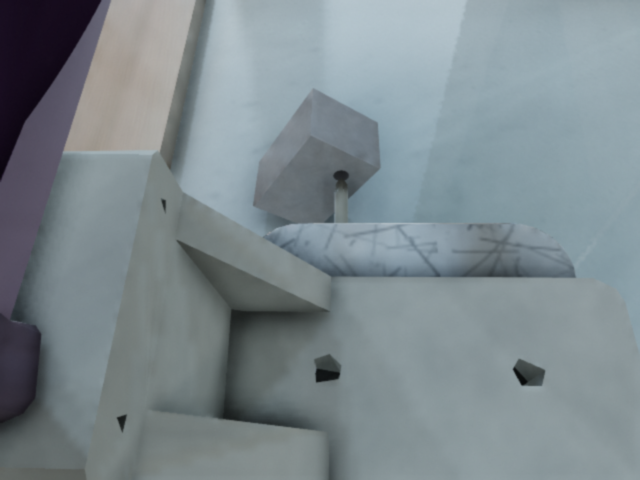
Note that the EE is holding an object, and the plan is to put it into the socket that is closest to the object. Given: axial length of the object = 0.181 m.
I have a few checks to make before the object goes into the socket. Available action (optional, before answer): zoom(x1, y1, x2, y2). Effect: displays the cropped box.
zoom(290, 140, 390, 240)
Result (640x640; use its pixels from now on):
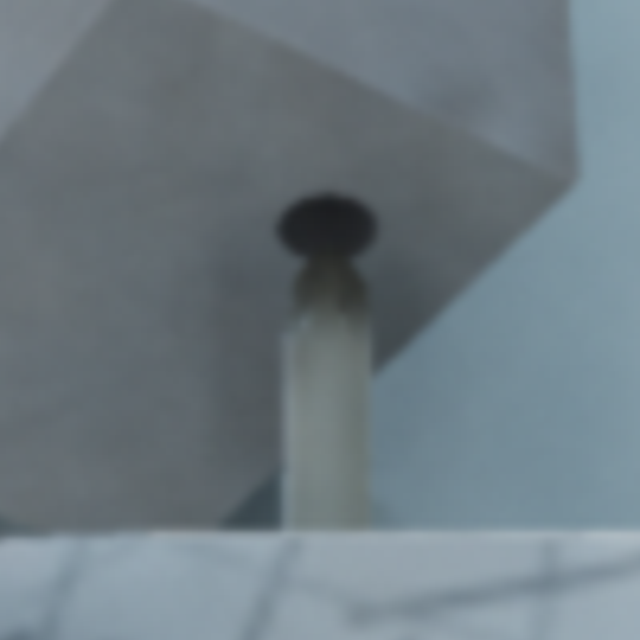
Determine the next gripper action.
Tilt the object's rear end 9° nearer to the camera, pivoting on its leading end. Then slide it straight in.
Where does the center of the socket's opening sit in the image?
(327, 228)
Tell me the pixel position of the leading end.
(329, 250)
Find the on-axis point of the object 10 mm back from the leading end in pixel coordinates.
(328, 388)
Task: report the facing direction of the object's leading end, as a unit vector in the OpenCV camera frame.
[0.03, -0.90, 0.44]
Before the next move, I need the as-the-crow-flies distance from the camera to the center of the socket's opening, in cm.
19.1 cm
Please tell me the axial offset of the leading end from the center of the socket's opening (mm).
2
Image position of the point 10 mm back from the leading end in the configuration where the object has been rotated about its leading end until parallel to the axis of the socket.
(329, 372)
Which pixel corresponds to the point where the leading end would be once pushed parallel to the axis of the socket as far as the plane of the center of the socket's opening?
(329, 225)
